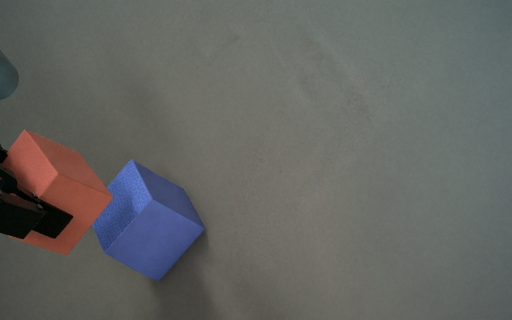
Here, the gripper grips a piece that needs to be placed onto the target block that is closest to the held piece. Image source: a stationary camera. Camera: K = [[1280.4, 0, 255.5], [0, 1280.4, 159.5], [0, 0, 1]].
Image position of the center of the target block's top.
[117, 204]
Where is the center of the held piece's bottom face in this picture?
[73, 204]
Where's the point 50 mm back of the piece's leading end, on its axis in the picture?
[26, 185]
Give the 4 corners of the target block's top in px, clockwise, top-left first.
[131, 157], [151, 198], [103, 253], [85, 210]
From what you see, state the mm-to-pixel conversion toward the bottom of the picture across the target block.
1.2
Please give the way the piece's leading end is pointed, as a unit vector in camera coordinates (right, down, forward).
[0.60, 0.31, 0.74]
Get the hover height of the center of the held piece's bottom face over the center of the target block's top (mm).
43.7 mm
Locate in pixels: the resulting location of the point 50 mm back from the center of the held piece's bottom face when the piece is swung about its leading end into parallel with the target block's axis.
[22, 177]
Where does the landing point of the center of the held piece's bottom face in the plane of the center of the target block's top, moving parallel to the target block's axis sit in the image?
[115, 227]
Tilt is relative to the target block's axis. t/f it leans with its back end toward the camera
true
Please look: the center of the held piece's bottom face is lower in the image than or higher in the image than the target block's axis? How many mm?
Lower, 16.6 mm
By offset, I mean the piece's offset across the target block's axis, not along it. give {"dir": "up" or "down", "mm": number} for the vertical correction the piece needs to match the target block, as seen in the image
{"dir": "up", "mm": 16.6}
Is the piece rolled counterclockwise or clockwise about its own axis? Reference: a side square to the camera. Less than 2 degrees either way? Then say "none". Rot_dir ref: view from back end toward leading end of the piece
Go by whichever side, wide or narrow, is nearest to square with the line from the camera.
Clockwise
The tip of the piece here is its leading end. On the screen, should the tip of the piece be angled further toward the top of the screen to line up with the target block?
No
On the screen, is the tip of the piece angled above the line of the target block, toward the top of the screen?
Yes
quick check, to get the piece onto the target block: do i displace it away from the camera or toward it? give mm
away from the camera, 13.6 mm
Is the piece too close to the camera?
Yes.
